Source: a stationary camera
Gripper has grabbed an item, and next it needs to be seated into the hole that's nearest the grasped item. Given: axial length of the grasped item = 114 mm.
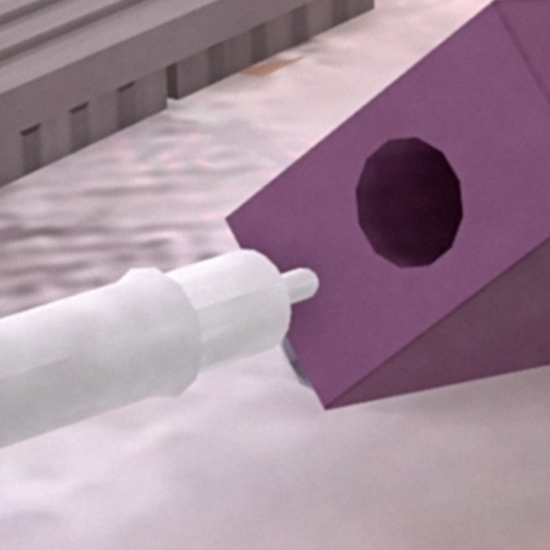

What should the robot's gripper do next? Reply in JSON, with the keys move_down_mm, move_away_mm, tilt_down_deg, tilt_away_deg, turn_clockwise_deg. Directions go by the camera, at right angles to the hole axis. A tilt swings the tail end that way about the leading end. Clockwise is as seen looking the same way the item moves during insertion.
{"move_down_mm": -6.0, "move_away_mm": -1.8, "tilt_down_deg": -7, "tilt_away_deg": -6, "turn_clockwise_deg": 0}
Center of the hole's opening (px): [408, 202]
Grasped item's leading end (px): [313, 280]
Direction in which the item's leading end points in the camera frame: [0.65, -0.12, 0.75]
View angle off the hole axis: 35°

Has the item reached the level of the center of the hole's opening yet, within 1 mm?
No
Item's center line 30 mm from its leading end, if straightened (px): [103, 311]
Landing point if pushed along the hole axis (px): [402, 266]
